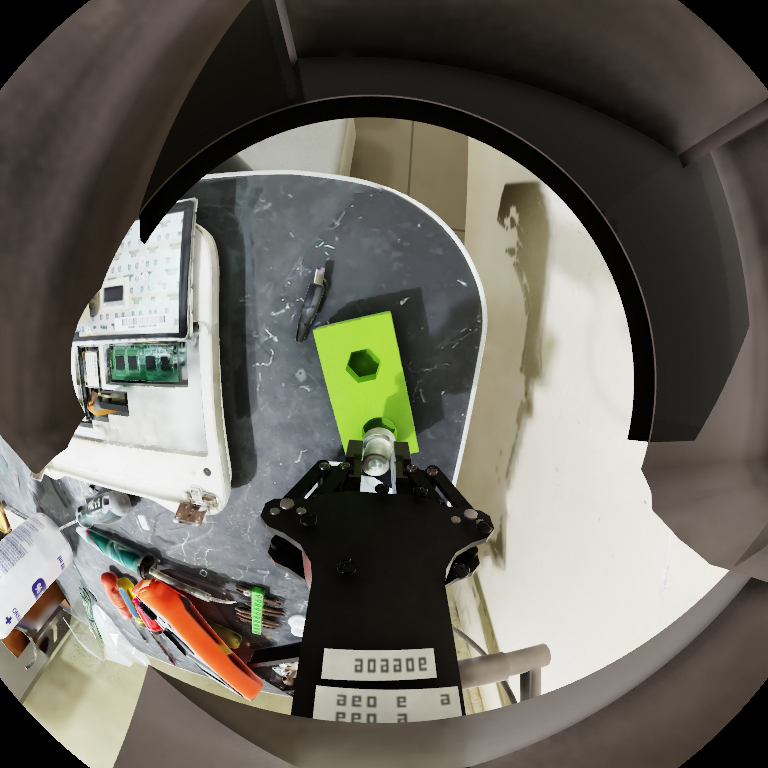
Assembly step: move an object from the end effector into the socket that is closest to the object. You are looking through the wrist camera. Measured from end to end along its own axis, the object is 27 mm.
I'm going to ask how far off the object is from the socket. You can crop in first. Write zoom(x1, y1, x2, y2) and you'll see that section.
zoom(340, 400, 440, 500)
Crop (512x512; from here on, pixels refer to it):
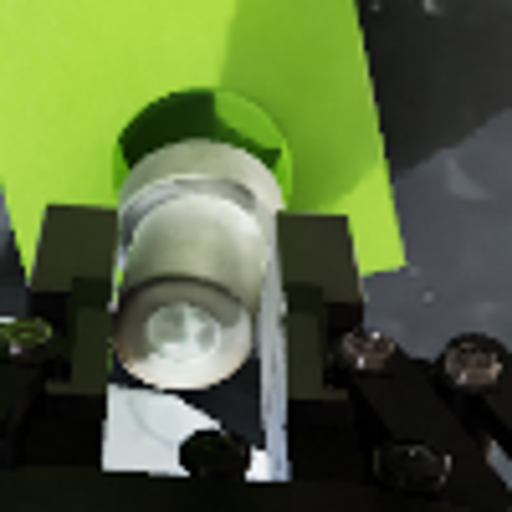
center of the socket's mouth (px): [202, 175]
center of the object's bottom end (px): [200, 210]
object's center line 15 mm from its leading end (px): [200, 284]
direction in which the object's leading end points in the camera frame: [-0.01, -0.41, 0.91]
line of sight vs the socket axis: 23°
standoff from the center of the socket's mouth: 6.9 mm
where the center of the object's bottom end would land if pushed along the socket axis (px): [200, 187]
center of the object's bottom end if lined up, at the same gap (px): [202, 197]
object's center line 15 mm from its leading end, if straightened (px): [202, 264]
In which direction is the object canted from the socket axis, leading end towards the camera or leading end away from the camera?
towards
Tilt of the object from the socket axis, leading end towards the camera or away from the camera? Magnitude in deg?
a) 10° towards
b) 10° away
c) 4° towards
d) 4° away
a
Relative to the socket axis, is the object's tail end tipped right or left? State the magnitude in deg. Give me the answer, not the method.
1° left
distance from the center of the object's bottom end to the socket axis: 1.7 mm
